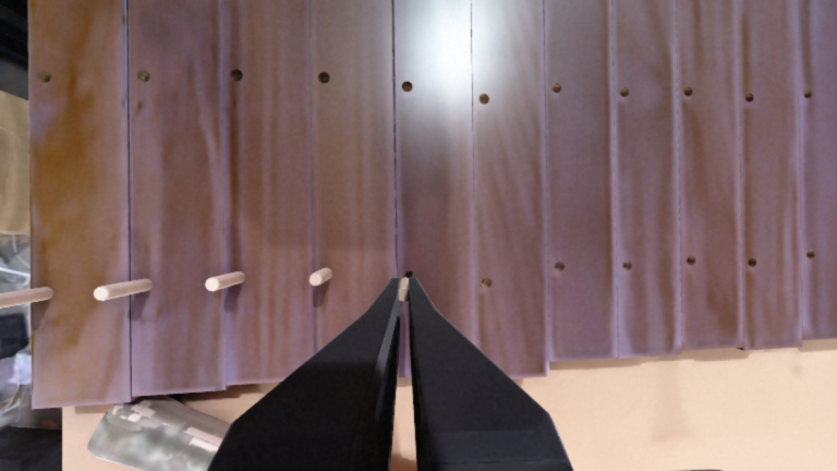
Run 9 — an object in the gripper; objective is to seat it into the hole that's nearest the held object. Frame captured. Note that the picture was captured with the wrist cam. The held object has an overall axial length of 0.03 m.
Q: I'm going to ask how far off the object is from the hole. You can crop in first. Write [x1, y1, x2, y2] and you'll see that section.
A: [360, 230, 470, 340]
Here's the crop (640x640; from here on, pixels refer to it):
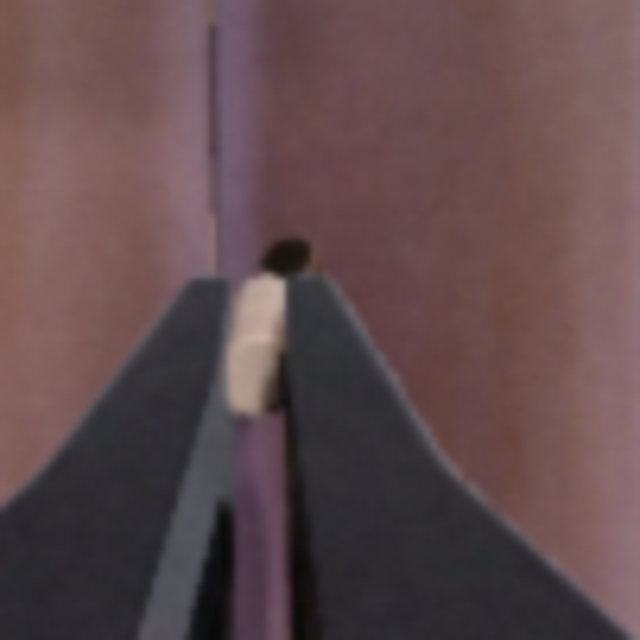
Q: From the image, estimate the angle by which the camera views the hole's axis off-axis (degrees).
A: 9
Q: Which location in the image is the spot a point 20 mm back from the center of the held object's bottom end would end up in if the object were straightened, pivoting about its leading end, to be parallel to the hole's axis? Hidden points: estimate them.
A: (280, 355)
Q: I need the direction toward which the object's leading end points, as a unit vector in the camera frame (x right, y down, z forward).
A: [-0.03, 0.02, 1.00]
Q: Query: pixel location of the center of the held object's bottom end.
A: (265, 307)
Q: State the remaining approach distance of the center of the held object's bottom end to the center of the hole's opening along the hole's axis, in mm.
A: Unclear from nearly end-on: probably 0 to 9 mm. A look from the side would settle it.
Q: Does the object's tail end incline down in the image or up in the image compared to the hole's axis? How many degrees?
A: 1° up
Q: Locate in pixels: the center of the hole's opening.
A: (292, 269)
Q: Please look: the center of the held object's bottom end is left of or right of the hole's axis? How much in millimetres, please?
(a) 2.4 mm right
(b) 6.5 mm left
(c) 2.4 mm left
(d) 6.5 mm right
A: c
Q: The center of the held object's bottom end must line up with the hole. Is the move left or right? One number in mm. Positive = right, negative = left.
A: 2.4
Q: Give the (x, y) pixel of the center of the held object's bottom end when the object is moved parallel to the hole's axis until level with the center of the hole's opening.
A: (264, 302)
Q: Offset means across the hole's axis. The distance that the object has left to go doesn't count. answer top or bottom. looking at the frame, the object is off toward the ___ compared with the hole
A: bottom
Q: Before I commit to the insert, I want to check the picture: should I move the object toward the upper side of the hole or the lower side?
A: Move it toward the upper side in the picture.
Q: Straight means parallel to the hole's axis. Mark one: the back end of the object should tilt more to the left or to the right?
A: right
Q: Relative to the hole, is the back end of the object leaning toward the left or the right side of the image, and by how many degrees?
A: Toward the left side, 4 degrees
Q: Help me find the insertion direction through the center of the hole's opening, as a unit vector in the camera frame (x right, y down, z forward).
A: [-0.10, 0.00, 0.99]
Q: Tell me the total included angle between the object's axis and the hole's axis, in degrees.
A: 4
